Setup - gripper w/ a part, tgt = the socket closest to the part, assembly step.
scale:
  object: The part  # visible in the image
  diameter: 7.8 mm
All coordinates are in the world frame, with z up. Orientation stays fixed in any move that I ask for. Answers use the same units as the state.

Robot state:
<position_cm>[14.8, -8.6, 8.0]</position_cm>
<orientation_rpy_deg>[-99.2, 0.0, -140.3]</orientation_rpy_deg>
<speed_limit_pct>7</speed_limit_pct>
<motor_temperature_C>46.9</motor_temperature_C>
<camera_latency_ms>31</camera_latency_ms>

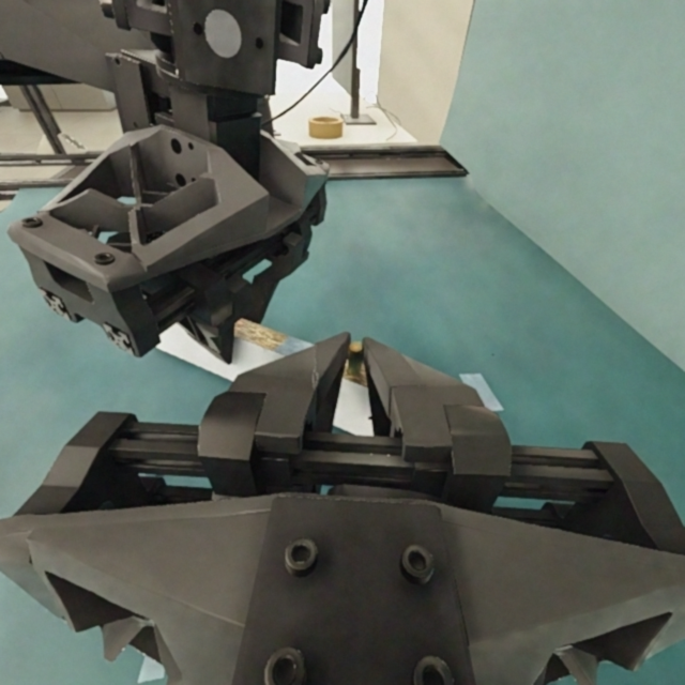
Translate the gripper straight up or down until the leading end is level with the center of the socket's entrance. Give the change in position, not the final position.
[0.0, 0.0, -0.3]
